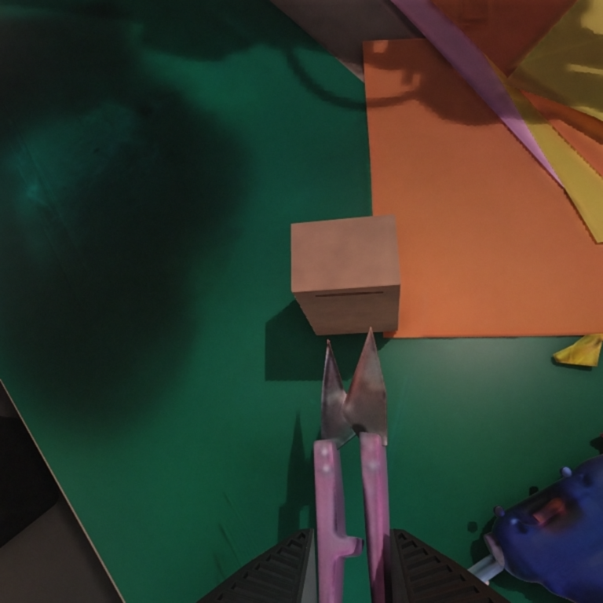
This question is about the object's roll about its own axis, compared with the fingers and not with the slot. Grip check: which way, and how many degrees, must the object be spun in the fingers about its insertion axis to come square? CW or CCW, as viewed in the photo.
CW 28°
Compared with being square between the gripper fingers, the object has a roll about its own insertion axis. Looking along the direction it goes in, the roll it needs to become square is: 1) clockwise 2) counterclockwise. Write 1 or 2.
1
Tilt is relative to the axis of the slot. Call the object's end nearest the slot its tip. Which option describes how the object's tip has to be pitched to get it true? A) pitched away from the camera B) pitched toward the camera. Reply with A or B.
B
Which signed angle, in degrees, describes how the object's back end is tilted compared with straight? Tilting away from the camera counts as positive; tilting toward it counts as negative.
-13°
